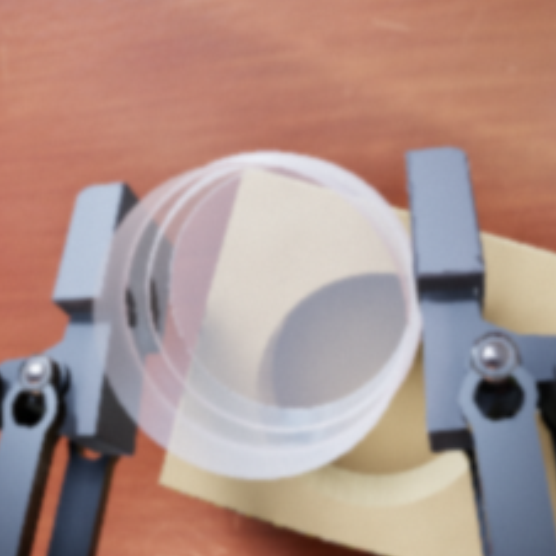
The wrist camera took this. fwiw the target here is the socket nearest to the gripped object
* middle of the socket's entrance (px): (378,394)
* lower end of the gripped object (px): (287,290)
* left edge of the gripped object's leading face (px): (169,286)
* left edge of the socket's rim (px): (256,391)
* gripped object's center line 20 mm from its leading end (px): (251,319)
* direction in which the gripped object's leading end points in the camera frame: [0.19, -0.03, 0.98]
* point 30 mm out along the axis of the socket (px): (374,459)
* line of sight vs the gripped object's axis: 14.7°

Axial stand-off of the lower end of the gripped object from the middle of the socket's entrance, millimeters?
Hard to tell when looking along the axis: probably 6 to 18 mm. A look from the side would settle it.
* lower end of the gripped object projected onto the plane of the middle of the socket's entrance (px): (297,283)
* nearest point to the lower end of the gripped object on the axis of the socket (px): (377,414)

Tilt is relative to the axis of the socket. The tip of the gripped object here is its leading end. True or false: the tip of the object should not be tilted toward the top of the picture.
True

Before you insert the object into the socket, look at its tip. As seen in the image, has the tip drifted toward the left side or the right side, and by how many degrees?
The right side, 3.1 degrees

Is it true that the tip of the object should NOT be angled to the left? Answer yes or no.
no

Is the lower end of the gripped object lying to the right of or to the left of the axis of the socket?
left

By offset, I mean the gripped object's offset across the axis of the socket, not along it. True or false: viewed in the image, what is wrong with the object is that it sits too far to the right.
False

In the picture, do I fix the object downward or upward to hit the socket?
Fix it downward in the picture.

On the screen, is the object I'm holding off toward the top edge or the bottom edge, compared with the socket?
top
